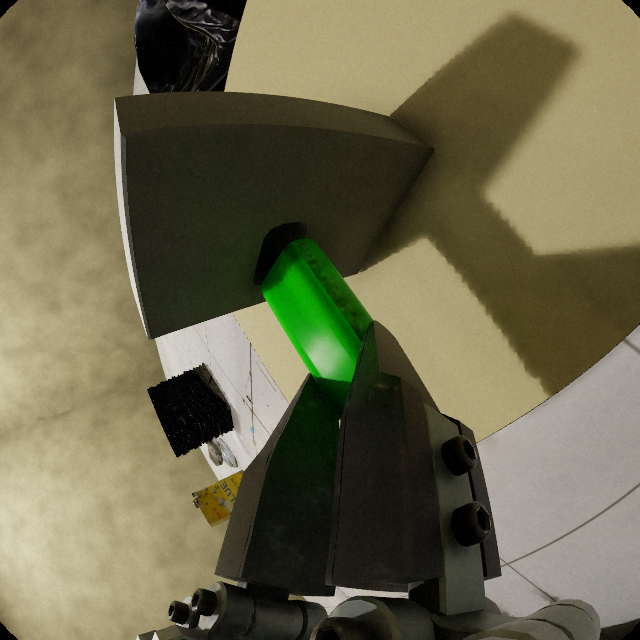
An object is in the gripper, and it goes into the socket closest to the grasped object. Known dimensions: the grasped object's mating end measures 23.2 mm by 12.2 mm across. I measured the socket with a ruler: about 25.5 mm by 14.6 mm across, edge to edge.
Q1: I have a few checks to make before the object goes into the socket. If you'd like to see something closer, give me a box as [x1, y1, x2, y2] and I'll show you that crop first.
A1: [190, 170, 430, 410]
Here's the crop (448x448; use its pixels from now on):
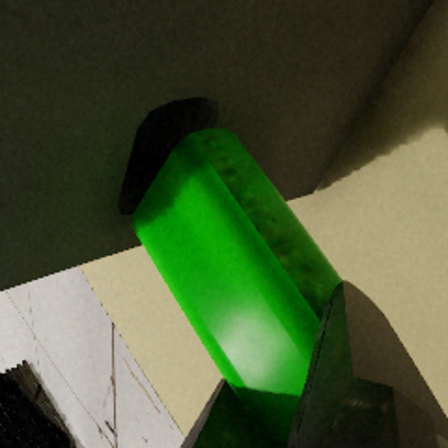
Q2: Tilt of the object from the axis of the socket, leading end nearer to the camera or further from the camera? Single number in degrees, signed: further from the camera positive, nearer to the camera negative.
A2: -3
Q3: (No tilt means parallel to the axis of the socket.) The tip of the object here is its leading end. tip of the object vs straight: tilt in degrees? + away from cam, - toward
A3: -3°
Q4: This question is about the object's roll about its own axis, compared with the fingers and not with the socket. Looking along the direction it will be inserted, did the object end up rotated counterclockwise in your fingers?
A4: Yes
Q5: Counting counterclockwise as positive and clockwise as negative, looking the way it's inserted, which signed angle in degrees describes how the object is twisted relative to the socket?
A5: -13°
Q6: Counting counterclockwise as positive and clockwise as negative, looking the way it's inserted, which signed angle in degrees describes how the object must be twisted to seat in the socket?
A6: 13°
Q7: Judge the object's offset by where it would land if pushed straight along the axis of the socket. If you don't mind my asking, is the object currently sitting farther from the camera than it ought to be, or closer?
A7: farther
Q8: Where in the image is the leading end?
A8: (180, 180)
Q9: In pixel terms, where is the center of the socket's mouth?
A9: (166, 160)
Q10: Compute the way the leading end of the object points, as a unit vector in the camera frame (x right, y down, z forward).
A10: [-0.54, -0.80, 0.28]
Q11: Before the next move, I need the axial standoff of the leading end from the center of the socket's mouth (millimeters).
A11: 3.3 mm
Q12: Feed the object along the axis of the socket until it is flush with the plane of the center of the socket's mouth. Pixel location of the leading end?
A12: (170, 166)
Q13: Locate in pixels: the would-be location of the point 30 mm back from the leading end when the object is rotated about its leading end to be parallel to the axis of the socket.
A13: (287, 332)
